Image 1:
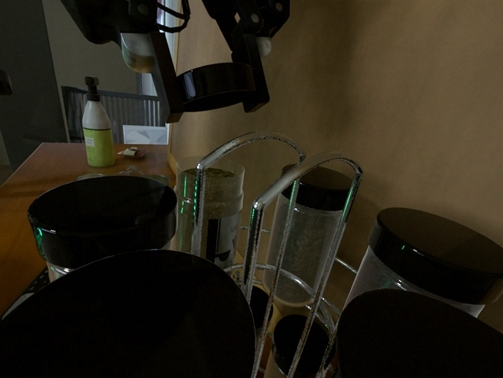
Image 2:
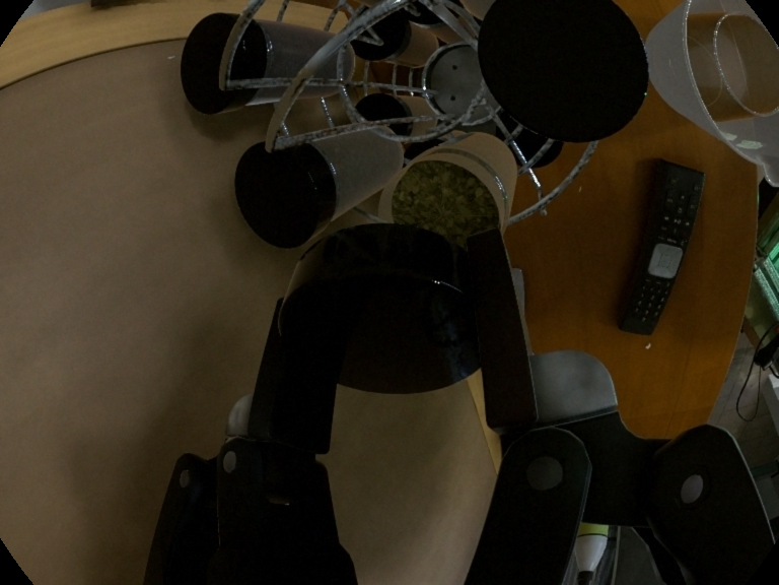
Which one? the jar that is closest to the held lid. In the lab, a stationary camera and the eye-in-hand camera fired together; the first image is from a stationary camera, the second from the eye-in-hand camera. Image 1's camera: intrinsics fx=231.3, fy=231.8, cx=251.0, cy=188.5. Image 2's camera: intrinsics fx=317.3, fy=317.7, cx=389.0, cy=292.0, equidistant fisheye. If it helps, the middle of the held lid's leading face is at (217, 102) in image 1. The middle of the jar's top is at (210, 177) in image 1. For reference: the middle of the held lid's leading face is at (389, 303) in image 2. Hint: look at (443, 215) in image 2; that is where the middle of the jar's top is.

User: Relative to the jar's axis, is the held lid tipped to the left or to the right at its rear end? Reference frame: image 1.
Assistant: Left
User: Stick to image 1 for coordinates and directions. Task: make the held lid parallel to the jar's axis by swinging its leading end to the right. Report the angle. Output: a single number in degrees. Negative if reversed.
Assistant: -18
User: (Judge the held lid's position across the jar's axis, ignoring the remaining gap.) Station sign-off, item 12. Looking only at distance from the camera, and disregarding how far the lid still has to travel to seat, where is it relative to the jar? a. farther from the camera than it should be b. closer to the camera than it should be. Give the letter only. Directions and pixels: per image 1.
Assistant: a
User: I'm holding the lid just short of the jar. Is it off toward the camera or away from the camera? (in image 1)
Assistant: It's off away from the camera.
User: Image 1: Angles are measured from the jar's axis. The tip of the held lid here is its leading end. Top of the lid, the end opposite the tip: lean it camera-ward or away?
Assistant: Camera-ward
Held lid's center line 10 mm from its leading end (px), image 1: (213, 83)
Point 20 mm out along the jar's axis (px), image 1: (212, 144)
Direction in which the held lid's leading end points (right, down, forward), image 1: [0.21, 0.96, 0.20]
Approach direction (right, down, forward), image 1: [-0.13, 0.91, 0.39]
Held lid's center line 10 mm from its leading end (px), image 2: (385, 340)
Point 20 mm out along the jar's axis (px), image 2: (424, 239)
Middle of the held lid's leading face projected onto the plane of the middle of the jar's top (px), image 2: (439, 233)
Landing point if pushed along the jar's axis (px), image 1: (212, 174)
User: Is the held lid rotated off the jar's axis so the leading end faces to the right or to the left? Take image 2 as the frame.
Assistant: Left
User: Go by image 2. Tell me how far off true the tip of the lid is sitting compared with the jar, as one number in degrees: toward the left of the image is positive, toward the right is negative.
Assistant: 19°
